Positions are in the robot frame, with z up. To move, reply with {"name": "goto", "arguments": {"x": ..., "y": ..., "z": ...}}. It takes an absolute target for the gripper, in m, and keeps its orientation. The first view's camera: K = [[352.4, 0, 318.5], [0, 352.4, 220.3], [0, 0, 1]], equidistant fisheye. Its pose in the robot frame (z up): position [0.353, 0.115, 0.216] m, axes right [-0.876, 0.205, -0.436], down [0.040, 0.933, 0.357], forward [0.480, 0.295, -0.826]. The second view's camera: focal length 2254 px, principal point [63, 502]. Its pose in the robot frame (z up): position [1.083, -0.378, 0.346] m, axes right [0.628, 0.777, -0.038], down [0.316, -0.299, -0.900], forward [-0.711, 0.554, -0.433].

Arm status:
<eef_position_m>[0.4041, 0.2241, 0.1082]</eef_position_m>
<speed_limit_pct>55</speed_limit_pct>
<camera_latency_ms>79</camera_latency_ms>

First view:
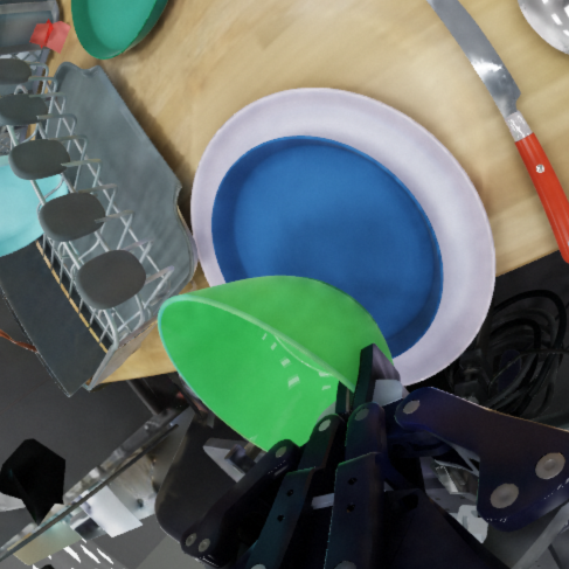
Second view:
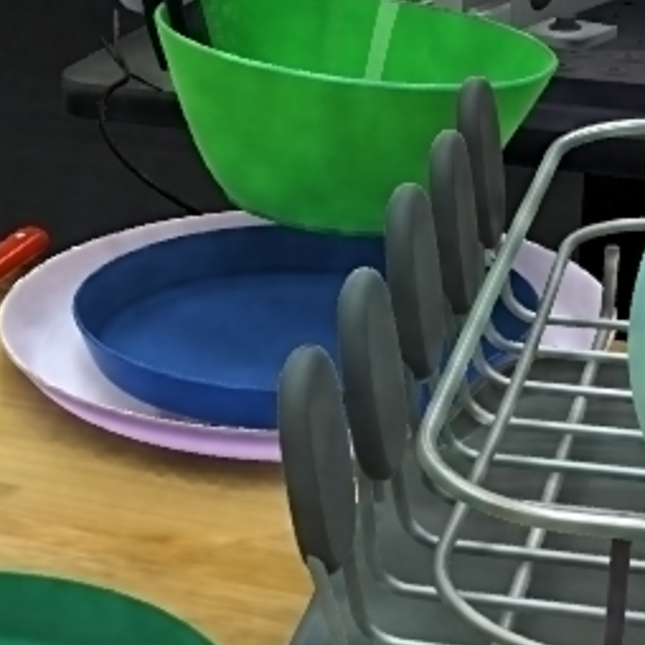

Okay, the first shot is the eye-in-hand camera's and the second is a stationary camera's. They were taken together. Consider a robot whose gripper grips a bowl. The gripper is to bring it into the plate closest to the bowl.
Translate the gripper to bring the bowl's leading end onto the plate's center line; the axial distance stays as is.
{"name": "goto", "arguments": {"x": 0.4208, "y": 0.1938, "z": 0.1082}}
